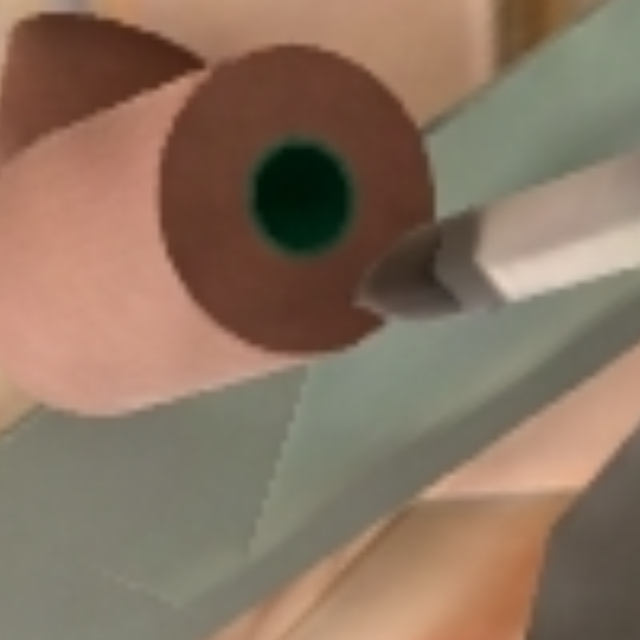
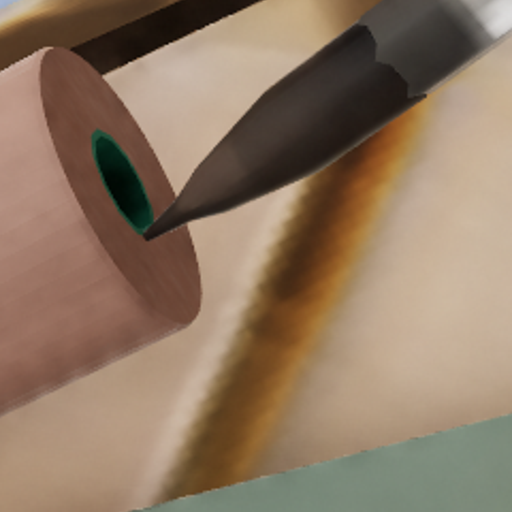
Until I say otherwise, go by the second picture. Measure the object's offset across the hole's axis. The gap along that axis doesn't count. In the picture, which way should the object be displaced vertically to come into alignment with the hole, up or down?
Up

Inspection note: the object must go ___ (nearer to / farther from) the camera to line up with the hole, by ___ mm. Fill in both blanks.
Farther from, 8.0 mm

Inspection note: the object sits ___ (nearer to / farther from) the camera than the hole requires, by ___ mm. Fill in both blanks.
Nearer to, 8.0 mm

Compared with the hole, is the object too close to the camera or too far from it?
Too close

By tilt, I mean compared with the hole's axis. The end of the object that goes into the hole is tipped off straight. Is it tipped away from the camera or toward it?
away

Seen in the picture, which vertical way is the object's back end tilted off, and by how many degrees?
Up, 9°

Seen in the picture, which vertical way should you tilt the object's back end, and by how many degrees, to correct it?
Down, 9°

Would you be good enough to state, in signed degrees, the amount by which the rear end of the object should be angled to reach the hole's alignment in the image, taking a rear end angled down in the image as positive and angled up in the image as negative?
+9°
